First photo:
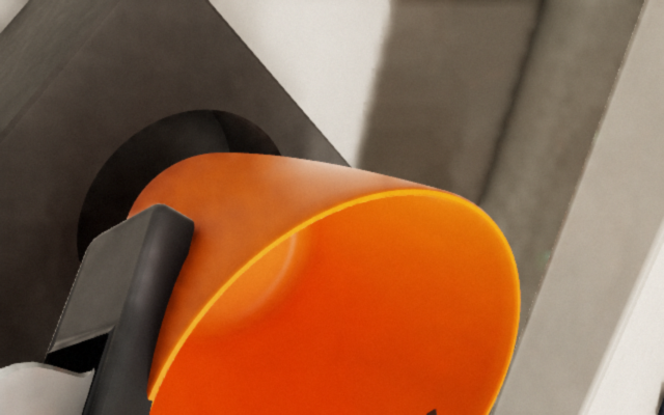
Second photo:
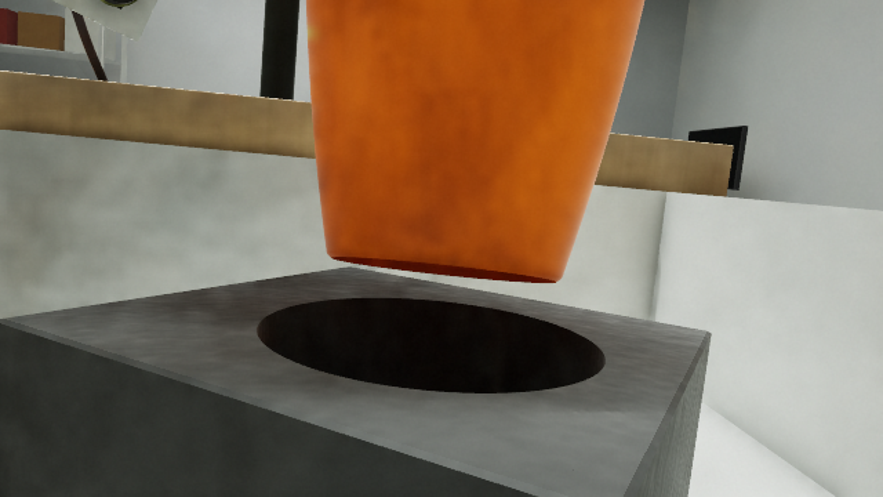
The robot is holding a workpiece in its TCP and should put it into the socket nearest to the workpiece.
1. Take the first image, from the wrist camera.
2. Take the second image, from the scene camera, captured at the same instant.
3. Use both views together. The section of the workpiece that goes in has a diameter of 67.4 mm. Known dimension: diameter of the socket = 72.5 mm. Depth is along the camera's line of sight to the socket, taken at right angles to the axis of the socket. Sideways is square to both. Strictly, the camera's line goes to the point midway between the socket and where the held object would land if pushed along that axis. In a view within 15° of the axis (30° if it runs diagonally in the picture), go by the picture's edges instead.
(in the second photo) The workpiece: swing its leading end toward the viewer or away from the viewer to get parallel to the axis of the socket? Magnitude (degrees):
Away, 11 deg
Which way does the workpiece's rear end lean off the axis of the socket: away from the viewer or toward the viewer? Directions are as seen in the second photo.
Away
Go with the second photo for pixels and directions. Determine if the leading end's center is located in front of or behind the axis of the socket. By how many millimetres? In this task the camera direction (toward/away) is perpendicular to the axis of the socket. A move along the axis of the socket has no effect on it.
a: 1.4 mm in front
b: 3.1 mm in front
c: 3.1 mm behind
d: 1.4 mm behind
c
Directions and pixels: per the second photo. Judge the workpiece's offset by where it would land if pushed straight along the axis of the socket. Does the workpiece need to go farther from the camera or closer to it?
Closer to the camera, by 3.1 mm.
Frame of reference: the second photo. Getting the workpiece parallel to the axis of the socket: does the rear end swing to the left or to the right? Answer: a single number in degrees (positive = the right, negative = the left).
-1
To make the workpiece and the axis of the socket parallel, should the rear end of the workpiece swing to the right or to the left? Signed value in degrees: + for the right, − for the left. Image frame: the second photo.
-1
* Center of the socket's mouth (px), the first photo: [198, 222]
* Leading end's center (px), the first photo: [212, 235]
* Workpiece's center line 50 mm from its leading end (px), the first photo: [289, 320]
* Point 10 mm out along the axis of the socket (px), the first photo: [214, 234]
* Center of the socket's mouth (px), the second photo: [432, 333]
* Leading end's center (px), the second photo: [443, 271]
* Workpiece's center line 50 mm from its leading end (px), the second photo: [467, 48]
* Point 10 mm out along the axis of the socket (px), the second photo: [436, 288]
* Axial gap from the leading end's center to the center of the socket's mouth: 13.3 mm
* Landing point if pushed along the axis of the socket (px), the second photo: [438, 330]
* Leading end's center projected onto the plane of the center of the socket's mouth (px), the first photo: [190, 218]
